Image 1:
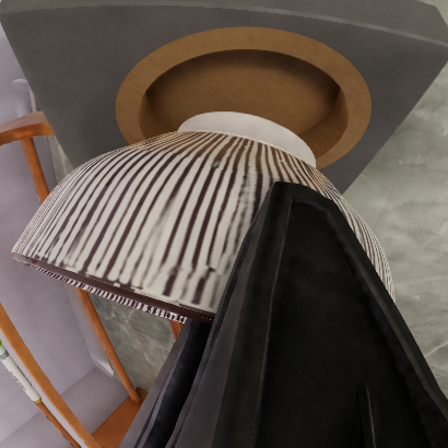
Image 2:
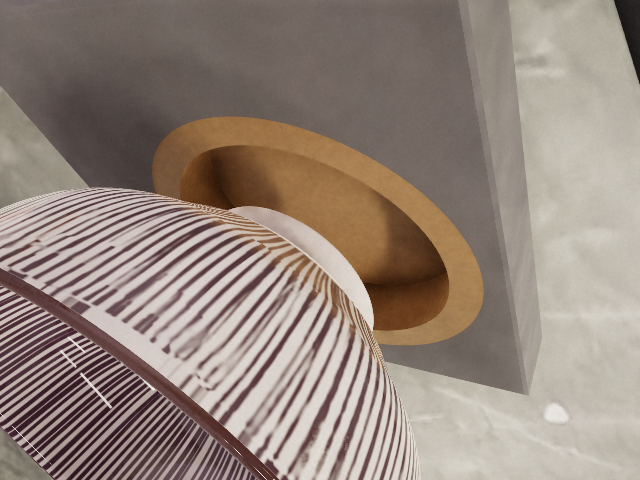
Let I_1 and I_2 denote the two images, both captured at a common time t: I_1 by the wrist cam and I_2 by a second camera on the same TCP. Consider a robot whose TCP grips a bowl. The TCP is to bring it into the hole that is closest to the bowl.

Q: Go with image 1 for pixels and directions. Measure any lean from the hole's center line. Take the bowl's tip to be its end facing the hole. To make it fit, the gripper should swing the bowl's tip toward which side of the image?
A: Left

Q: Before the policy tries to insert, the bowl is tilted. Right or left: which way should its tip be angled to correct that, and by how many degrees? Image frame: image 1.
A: Left, 14 degrees

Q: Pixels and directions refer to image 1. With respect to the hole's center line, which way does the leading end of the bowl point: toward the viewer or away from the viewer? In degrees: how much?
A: toward, 1°

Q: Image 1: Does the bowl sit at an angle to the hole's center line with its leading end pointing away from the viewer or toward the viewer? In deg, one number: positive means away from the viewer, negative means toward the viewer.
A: -1

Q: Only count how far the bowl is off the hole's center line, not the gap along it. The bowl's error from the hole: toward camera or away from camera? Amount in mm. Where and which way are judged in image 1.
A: Away from camera, 1.1 mm.

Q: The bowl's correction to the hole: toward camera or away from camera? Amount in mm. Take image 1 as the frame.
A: Toward camera, 1.1 mm.
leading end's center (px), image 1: (245, 153)
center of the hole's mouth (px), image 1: (243, 127)
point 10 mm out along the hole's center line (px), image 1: (244, 151)
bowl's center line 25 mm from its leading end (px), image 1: (227, 220)
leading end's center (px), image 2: (288, 284)
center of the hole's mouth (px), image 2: (307, 251)
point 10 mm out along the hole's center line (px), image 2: (292, 282)
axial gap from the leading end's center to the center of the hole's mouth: 10.4 mm
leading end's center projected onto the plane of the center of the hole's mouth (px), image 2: (305, 252)
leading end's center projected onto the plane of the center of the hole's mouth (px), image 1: (245, 129)
